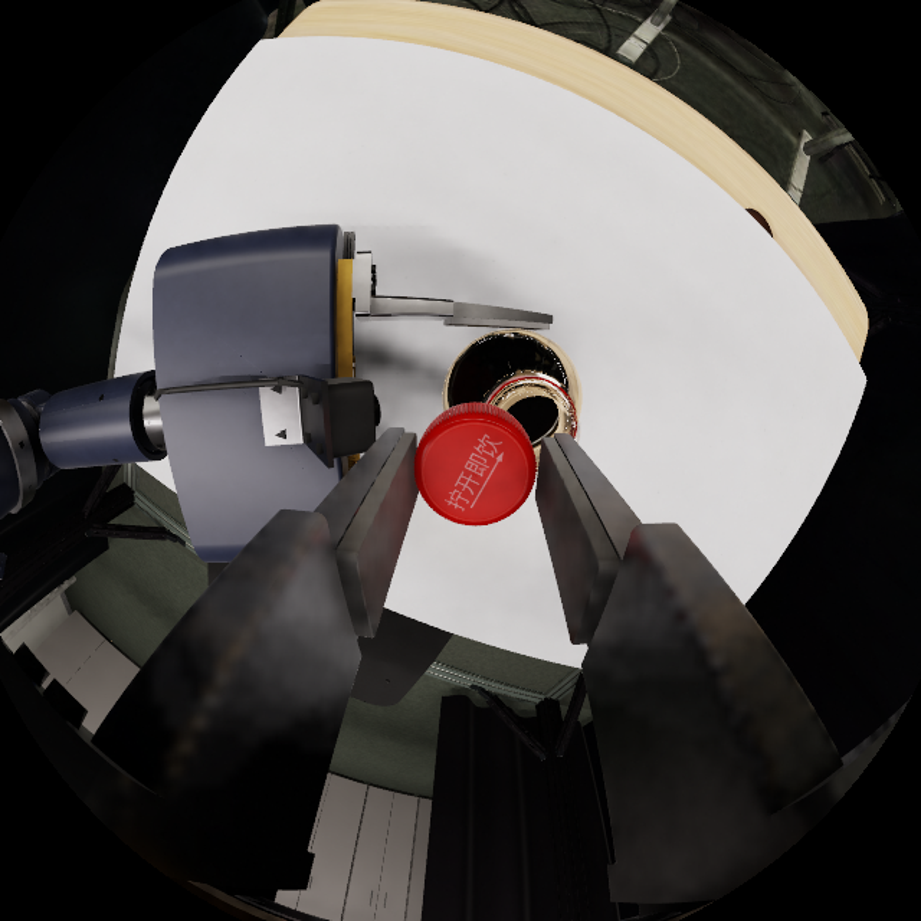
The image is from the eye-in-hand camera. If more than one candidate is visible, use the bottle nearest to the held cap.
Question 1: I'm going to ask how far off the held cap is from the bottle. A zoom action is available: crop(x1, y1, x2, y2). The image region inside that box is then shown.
crop(280, 300, 660, 680)
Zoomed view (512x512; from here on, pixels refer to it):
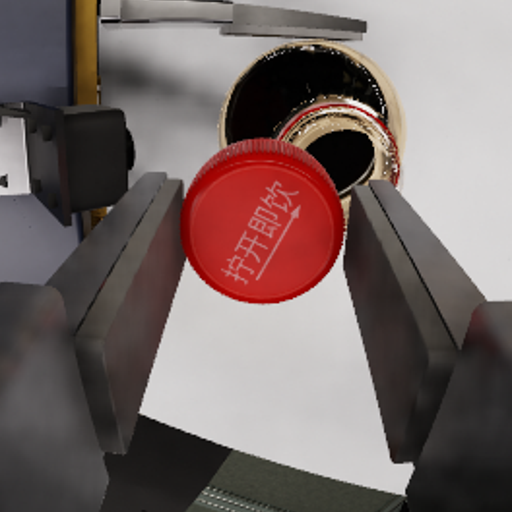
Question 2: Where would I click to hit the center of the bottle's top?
(345, 182)
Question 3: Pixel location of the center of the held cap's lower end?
(262, 212)
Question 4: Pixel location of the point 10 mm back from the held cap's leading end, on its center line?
(262, 230)
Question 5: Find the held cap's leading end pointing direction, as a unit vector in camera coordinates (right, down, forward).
[0.04, -0.33, 0.94]
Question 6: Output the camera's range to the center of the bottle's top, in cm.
9.8 cm
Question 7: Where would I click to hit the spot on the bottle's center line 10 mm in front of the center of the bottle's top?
(354, 195)
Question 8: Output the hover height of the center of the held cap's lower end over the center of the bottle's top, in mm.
4.8 mm
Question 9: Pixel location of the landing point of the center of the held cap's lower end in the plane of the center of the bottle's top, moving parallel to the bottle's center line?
(262, 204)
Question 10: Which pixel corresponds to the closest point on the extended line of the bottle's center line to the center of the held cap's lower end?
(349, 188)
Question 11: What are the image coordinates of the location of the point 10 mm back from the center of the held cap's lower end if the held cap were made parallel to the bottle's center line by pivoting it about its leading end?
(262, 230)
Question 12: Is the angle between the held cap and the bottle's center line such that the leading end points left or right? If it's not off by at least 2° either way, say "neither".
neither
